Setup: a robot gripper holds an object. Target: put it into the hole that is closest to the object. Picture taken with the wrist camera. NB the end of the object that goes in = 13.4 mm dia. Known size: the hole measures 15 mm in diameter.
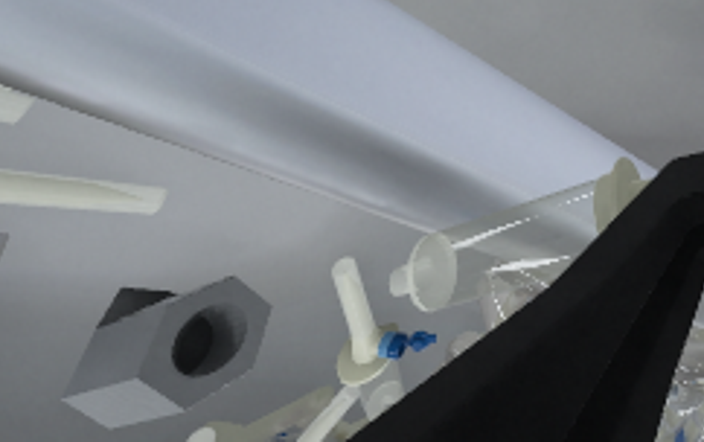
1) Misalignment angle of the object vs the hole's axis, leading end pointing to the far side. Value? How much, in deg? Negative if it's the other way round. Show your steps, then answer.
If it were straight, the object would be seen about 37° from end-on
It's seen about 52° from end-on
Its rear end leans 52 - 37 = 15° to the far side, so its leading end points to the near side
Answer: -15
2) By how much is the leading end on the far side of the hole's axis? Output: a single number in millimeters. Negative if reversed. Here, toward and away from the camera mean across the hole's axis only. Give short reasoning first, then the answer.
Leading end at (398, 281), hole at (211, 338)
Gap along the axis ≈ 75.4 mm
Pushed straight in, it lands at (178, 347)
Its miss has a component of 34.8 px to the near side
Scale that way ≈ 5.46 px/mm
Offset = 34.8 / 5.46 = 6.4 mm
Answer: -6.4
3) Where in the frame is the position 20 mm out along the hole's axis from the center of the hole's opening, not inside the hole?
(260, 323)
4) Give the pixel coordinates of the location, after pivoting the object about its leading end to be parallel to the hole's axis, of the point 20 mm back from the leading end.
(475, 258)
